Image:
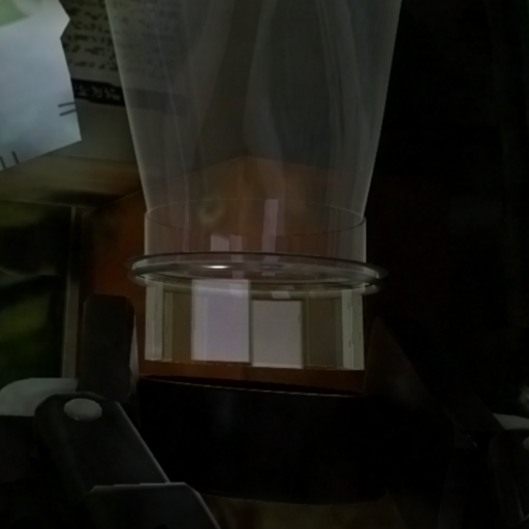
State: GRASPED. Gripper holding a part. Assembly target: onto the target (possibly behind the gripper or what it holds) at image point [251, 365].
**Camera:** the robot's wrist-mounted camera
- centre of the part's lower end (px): (252, 383)
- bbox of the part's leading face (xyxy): [132, 373, 380, 394]
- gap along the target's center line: 2.6 mm
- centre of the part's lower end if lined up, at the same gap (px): (251, 382)
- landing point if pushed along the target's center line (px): (253, 366)
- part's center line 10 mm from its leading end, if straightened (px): (252, 448)

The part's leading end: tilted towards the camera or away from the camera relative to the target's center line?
towards

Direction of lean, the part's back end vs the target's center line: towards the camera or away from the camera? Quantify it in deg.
3.1 degrees away

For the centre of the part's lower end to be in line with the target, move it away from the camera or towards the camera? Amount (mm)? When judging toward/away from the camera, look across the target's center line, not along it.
Hard to tell from this view: probably between 23.0 mm towards and 4.0 mm away. I'd look again from closer, or from another side.
